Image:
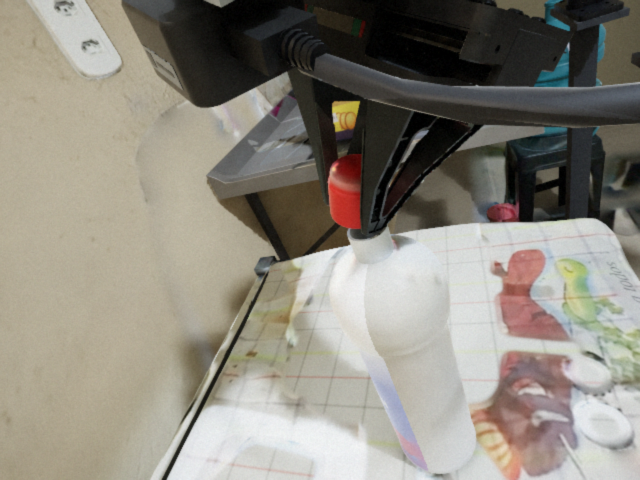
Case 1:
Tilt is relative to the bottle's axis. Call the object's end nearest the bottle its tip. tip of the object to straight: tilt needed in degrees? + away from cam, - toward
-15°
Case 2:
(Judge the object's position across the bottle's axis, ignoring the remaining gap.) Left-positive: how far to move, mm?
-2.3 mm
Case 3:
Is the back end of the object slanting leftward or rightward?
It slants rightward.
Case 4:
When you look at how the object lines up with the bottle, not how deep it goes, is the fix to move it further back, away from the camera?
No
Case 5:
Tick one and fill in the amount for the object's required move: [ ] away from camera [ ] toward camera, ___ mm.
Toward camera, 5.4 mm
